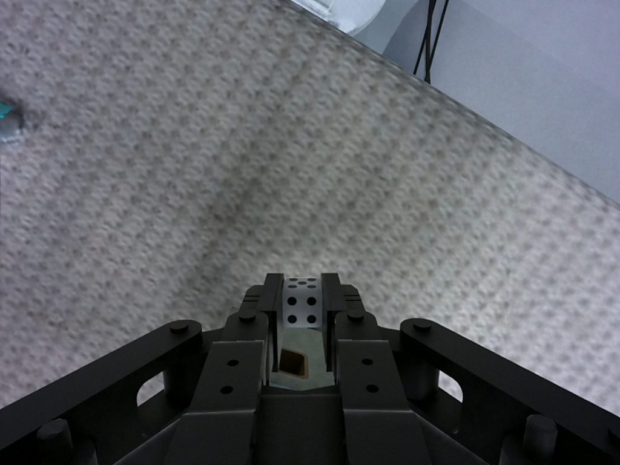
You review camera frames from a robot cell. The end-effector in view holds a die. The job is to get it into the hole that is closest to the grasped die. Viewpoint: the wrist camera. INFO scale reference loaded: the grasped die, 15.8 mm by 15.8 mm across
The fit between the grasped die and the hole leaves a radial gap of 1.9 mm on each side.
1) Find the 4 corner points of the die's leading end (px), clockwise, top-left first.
[284, 311], [321, 311], [322, 329], [281, 328]
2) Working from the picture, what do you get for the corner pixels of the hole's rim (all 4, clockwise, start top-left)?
[263, 343], [304, 355], [304, 377], [258, 364]
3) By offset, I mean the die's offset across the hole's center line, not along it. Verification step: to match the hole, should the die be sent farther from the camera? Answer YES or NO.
YES
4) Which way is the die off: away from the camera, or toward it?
toward
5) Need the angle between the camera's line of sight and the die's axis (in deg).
63°
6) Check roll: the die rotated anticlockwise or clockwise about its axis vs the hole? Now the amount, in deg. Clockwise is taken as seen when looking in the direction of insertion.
clockwise, 1°
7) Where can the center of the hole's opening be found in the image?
[282, 359]
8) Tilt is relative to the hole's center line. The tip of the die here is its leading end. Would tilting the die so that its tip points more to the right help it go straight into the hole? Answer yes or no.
no
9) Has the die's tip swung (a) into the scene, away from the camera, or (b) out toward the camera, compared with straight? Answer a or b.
a
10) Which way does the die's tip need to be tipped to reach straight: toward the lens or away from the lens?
Toward the lens, by 8°.
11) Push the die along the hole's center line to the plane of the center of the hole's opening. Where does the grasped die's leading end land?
[286, 370]
